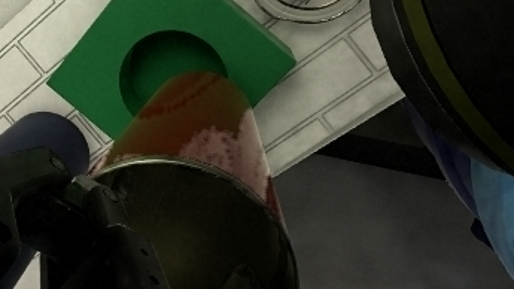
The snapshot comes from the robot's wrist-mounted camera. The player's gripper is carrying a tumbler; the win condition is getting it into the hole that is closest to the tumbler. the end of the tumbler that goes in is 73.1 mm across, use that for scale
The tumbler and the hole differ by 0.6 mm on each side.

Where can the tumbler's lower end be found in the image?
(200, 121)

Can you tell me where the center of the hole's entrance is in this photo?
(172, 84)

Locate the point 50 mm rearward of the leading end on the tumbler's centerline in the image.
(192, 156)

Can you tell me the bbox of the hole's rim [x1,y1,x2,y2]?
[119, 30, 228, 136]

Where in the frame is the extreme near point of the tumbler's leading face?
(215, 72)

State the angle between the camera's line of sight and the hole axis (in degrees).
21 degrees

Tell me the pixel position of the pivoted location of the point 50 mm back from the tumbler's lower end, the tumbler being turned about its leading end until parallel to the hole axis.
(192, 158)

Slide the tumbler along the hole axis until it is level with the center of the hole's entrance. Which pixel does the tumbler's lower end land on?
(201, 116)

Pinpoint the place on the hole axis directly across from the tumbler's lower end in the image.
(171, 88)

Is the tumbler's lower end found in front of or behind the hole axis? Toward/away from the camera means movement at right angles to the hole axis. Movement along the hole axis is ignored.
Behind

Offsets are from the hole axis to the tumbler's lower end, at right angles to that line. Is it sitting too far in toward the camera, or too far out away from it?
Too far out away from it

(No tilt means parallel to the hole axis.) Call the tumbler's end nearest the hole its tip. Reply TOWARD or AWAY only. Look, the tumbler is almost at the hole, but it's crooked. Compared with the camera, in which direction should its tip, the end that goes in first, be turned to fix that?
TOWARD

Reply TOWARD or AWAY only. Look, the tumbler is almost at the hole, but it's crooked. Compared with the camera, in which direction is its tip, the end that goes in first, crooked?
AWAY
